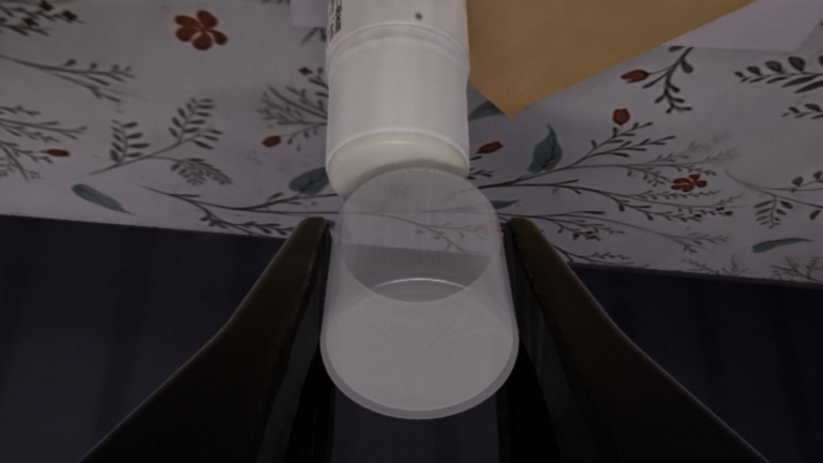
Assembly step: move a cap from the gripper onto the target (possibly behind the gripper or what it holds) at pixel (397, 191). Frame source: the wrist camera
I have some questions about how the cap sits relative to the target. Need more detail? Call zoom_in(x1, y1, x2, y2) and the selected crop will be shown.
zoom_in(150, 43, 570, 463)
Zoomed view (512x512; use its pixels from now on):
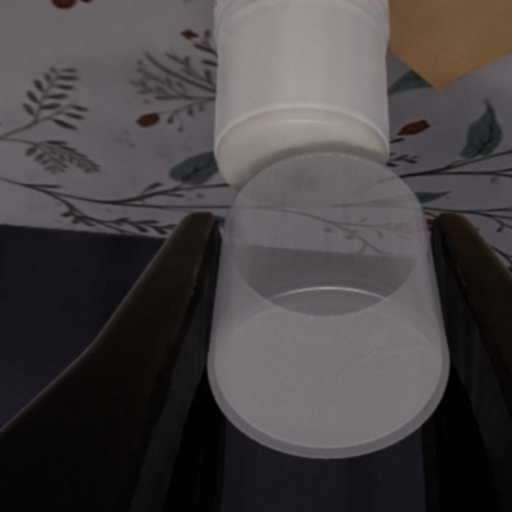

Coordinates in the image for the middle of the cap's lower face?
[325, 240]

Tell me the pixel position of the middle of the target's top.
[302, 180]

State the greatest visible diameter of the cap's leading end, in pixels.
204 px

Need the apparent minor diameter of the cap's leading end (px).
168 px

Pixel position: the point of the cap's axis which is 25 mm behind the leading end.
[328, 377]

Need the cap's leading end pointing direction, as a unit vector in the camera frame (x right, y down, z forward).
[-0.01, -0.56, 0.83]

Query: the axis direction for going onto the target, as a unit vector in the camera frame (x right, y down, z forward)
[-0.01, -0.89, 0.45]

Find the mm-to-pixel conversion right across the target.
7.6

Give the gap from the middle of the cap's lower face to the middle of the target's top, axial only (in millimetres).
8.6 mm

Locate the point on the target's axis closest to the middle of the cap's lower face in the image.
[302, 239]

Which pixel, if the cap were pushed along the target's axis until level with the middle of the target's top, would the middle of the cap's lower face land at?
[324, 182]

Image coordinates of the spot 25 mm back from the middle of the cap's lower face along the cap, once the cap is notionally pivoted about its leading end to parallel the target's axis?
[328, 437]

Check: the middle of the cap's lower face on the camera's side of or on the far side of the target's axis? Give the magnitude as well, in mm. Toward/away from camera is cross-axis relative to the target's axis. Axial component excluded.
Far side, 0.4 mm

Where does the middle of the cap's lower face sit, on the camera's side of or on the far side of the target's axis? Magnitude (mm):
Far side, 0.4 mm

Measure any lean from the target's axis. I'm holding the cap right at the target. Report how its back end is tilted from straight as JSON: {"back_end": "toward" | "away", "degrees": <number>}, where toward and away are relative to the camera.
{"back_end": "toward", "degrees": 29}
